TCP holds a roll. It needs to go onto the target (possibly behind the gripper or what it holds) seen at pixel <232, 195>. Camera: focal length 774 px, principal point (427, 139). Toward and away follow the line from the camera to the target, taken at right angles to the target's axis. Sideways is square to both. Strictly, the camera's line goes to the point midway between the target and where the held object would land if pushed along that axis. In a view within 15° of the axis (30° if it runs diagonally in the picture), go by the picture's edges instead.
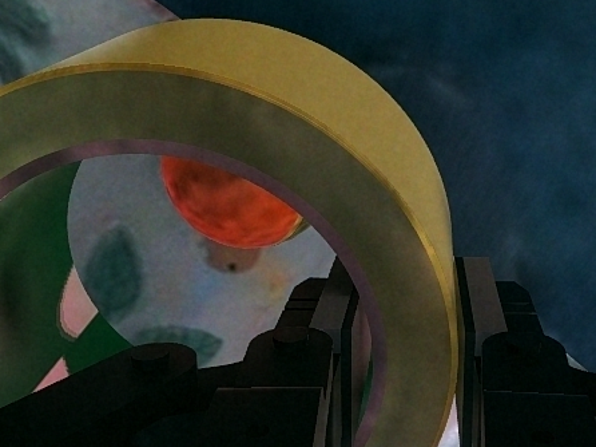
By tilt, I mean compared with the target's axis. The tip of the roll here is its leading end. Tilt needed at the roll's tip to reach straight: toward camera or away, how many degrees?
Toward, 3°

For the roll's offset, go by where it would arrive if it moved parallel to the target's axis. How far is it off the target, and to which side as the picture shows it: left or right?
4 mm to the right

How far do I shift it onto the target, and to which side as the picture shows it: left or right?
4 mm to the left

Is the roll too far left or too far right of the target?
right

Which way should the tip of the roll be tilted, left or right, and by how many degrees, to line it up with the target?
Left, 2 degrees

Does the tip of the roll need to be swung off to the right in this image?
No.

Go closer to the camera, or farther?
Closer.

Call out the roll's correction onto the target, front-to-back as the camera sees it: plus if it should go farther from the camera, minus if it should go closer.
-2 mm

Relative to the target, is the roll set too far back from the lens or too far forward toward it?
Too far back from the lens, 2 mm.
